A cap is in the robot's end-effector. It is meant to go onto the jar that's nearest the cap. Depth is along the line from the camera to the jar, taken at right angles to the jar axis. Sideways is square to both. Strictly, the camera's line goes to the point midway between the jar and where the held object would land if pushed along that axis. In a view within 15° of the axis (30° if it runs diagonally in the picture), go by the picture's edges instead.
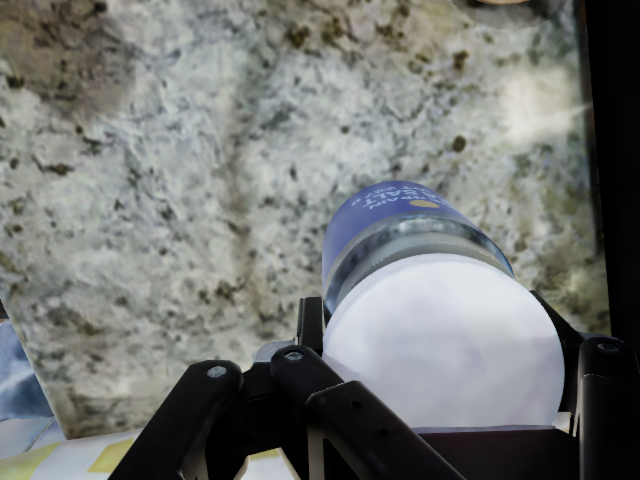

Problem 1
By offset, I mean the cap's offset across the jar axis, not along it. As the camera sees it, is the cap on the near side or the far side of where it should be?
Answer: the far side
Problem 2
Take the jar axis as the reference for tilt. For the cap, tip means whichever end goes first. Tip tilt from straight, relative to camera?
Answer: 8° away from the camera.
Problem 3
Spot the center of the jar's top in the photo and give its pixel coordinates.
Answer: [431, 334]
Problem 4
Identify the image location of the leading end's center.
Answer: [432, 366]
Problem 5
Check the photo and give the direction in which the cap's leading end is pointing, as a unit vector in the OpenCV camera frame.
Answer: [0.00, -0.14, 0.99]
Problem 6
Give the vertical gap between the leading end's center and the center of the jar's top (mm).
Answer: 8 mm
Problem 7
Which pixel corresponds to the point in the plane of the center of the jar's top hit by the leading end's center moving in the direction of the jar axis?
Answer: [426, 351]
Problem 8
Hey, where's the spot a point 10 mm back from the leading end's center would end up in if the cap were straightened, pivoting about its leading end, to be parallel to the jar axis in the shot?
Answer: [441, 386]
